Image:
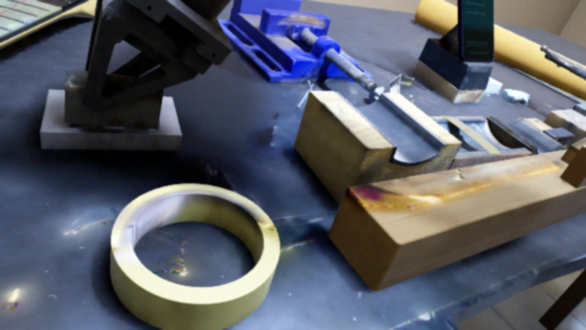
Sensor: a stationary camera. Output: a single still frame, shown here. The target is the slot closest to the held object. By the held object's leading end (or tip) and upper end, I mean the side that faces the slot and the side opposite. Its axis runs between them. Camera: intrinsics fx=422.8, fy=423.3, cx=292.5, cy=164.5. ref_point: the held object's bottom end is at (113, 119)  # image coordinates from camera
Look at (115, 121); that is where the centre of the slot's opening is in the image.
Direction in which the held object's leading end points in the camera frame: [-0.31, 0.78, 0.55]
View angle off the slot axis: 59°
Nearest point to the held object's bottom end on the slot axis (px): (115, 118)
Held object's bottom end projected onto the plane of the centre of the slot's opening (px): (113, 122)
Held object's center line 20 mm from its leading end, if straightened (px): (113, 95)

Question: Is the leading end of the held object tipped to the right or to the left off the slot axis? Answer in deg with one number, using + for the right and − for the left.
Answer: -3

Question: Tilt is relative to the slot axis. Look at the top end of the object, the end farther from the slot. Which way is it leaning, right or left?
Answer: Right

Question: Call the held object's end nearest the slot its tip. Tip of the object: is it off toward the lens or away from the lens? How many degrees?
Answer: Away from the lens, 3°

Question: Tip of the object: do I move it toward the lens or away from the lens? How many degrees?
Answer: Toward the lens, 3°
